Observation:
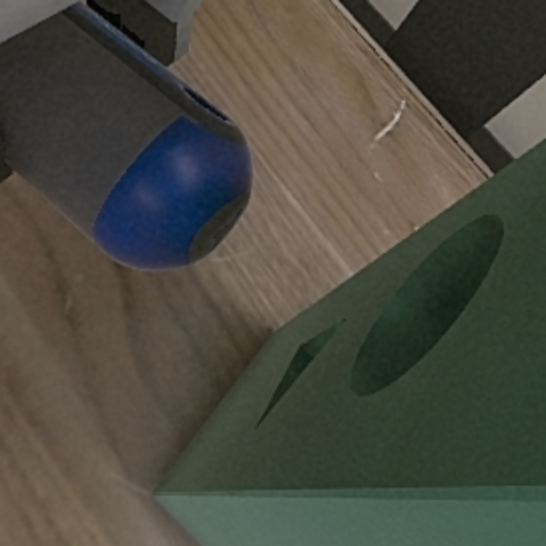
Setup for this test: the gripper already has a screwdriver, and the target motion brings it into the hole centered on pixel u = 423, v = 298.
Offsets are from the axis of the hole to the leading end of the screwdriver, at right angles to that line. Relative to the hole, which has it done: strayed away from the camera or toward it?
away
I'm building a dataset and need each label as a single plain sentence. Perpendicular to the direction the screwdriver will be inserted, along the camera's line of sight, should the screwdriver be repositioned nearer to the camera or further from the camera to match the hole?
It should be repositioned nearer to the camera.
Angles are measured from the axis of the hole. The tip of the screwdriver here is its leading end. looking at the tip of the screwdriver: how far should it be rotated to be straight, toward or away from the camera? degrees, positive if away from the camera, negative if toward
+6°
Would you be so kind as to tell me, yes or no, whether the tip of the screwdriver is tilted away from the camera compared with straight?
No
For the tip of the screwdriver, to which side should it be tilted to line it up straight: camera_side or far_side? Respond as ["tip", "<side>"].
["tip", "far_side"]
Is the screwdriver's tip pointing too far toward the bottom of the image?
No
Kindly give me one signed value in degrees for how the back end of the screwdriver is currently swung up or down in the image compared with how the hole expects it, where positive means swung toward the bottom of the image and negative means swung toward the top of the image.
+3°
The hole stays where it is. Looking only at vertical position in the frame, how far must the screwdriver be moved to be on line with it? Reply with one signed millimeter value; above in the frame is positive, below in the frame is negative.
+13.9 mm
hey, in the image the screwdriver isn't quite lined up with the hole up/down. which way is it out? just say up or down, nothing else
down
